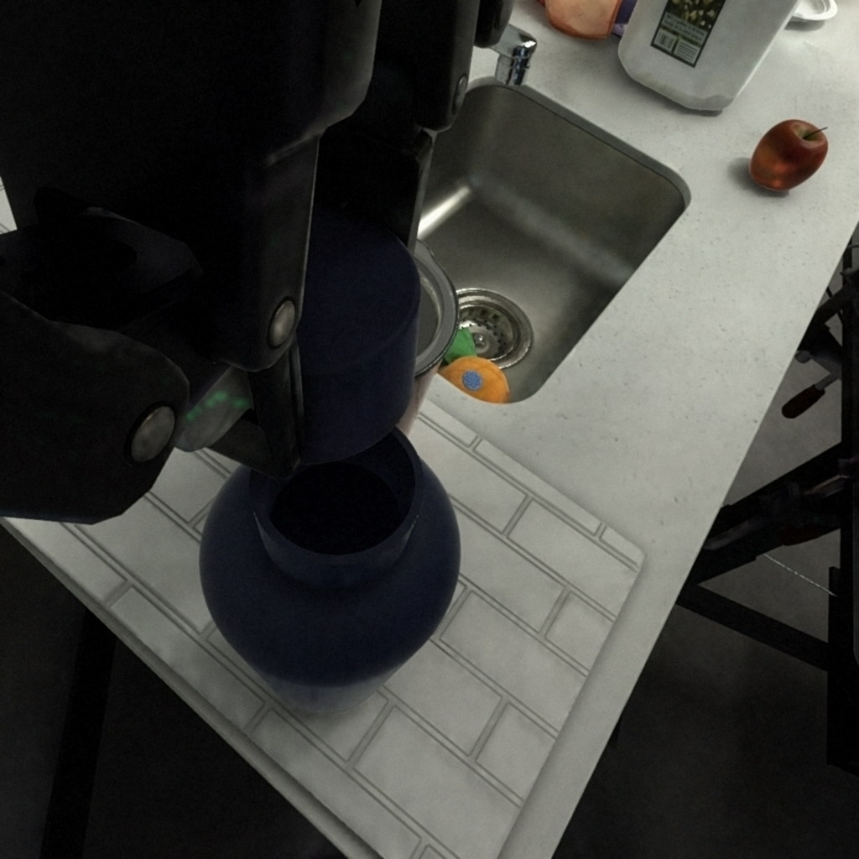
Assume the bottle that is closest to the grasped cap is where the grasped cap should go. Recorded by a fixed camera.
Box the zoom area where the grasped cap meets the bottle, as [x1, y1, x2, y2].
[90, 190, 560, 660]
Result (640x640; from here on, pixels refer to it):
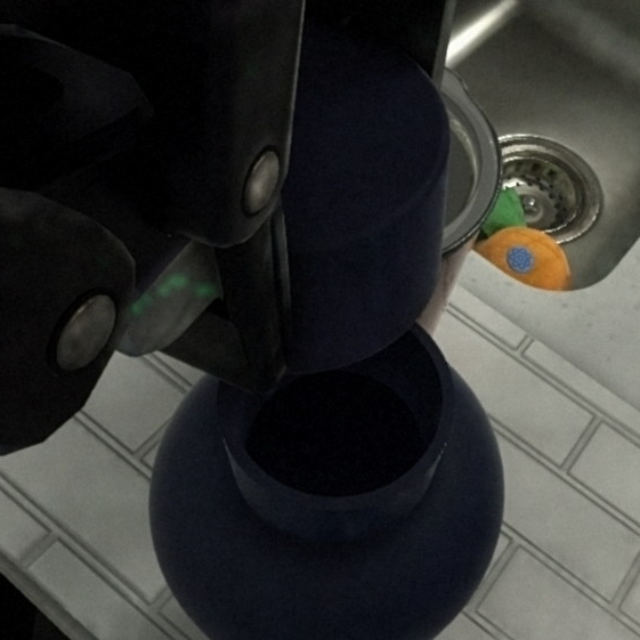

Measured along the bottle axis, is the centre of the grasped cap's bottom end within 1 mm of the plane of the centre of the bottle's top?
No

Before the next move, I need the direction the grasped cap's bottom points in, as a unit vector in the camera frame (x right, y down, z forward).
[-0.07, 0.53, 0.85]

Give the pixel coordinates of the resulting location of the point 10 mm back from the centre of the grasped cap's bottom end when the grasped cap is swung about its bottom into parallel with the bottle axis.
[303, 216]

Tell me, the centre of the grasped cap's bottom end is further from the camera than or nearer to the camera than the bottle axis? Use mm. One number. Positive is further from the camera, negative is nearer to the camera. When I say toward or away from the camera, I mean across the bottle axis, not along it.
19

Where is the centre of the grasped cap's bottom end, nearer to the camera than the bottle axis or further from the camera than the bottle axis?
Further

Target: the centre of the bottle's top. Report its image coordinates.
[339, 394]

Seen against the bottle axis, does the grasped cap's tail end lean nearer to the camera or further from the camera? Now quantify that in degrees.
Further, 3°

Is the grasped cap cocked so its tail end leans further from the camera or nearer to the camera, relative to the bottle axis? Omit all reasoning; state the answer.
Further

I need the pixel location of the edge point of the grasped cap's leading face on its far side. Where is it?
[306, 155]

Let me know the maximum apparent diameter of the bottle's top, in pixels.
237 px

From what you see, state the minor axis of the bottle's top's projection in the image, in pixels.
214 px

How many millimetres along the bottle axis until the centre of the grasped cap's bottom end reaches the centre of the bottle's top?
10 mm

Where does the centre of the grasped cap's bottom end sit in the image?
[304, 255]

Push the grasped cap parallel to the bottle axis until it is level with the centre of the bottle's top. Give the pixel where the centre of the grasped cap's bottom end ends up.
[305, 289]

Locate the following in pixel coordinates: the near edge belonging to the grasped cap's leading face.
[301, 376]

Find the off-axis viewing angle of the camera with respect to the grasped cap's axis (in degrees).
38°

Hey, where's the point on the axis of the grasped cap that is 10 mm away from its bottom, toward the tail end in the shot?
[296, 213]

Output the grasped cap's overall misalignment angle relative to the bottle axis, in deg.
6°
